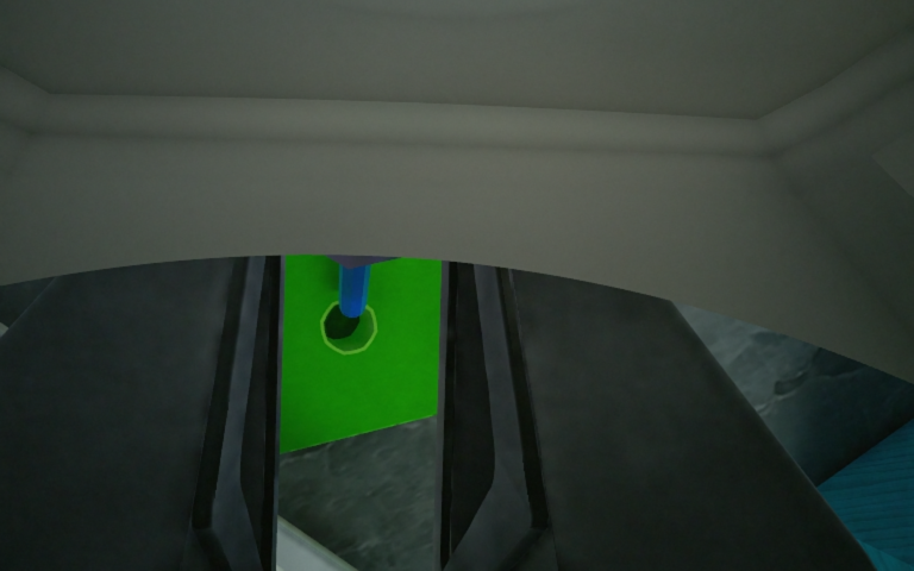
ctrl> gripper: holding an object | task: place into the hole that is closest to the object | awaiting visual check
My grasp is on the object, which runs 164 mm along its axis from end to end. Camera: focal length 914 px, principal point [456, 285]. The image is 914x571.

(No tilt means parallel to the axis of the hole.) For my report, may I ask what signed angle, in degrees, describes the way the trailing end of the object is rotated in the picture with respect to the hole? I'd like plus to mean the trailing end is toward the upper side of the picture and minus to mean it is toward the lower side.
+22°
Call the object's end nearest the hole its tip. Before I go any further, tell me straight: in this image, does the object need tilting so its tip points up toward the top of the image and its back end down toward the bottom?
Yes
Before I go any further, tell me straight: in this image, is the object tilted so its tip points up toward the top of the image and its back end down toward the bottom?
No
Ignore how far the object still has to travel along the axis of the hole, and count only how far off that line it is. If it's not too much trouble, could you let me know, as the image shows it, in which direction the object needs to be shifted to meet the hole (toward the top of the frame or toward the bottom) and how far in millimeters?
Toward the bottom of the frame, 3.8 mm
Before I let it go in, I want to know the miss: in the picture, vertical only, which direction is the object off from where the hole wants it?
Up
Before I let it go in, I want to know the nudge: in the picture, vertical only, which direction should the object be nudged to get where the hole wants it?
Down
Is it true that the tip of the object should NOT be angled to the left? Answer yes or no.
no
